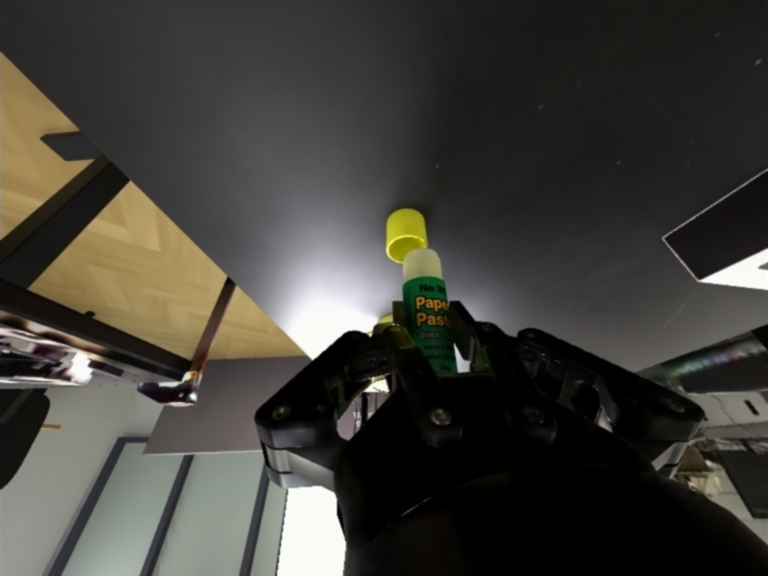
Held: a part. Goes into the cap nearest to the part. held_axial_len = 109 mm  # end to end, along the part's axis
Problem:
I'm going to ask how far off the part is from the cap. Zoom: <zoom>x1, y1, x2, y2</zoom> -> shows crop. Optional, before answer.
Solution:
<zoom>330, 210, 530, 410</zoom>
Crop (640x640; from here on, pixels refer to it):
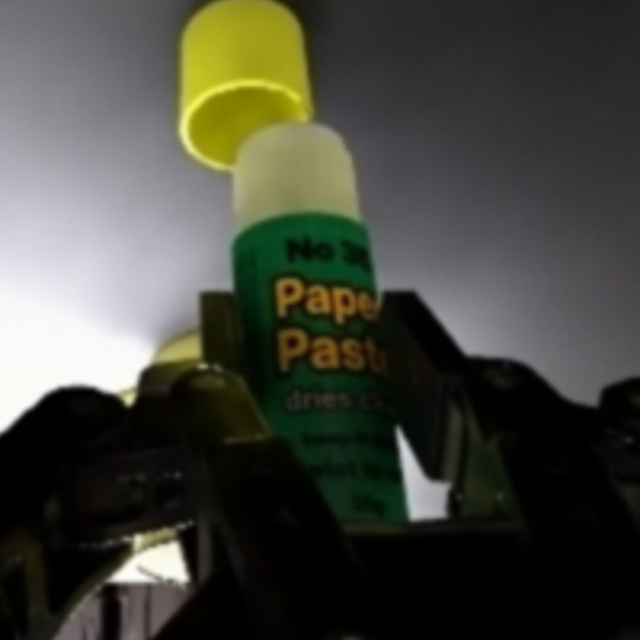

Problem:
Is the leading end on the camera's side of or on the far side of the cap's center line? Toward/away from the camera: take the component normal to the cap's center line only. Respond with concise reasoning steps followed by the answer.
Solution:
Leading end at (290, 151), cap at (246, 129)
Gap along the axis ≈ 3.2 mm
Pushed straight in, it lands at (289, 141)
Its miss has a component of 16.0 px away from the camera
Scale that way ≈ 2.87 px/mm
Offset = 16.0 / 2.87 = 5.6 mm
Final answer: Far side

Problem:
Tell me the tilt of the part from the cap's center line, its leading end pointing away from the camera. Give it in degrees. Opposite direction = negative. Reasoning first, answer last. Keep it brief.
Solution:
If it were straight, the part would be seen about 50° from end-on
It's seen about 57° from end-on
Its back end leans 57 - 50 = 7° away from the camera, so its leading end points towards the camera
Final answer: -7
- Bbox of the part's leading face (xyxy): [236, 119, 344, 180]
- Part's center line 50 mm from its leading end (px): (310, 356)
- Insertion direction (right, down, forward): [0.01, -0.83, 0.55]
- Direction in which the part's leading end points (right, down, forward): [-0.02, -0.89, 0.45]
